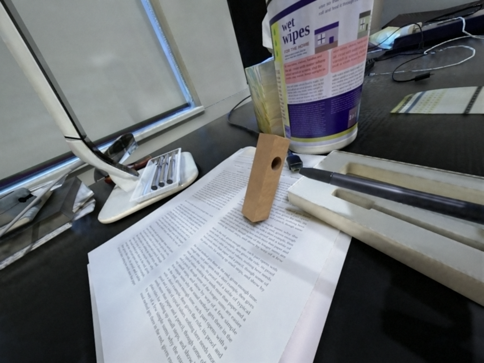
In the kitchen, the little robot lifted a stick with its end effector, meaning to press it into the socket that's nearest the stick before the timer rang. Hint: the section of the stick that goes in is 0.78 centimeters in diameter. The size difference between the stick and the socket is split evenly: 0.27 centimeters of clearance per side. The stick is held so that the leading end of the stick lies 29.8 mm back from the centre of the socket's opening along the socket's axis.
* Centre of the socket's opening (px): (276, 163)
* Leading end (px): (299, 170)
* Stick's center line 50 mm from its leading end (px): (389, 192)
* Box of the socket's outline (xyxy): [271, 156, 281, 170]
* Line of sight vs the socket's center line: 51°
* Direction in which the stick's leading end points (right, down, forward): [-0.76, -0.28, 0.58]
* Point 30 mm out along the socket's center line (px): (305, 173)
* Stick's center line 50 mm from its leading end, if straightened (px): (386, 197)
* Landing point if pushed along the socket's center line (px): (269, 160)

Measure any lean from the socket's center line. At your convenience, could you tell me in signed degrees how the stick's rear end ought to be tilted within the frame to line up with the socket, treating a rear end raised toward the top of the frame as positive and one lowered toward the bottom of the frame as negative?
-4°

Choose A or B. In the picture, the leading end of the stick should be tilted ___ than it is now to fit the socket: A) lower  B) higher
B

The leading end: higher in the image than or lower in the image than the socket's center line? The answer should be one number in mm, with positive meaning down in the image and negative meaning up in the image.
-0.6

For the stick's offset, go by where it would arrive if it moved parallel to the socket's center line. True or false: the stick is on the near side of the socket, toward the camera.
True

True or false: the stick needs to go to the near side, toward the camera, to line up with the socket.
False

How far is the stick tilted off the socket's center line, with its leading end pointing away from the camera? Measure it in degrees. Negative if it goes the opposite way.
-13

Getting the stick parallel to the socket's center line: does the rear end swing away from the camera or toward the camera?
Toward
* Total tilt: 14°
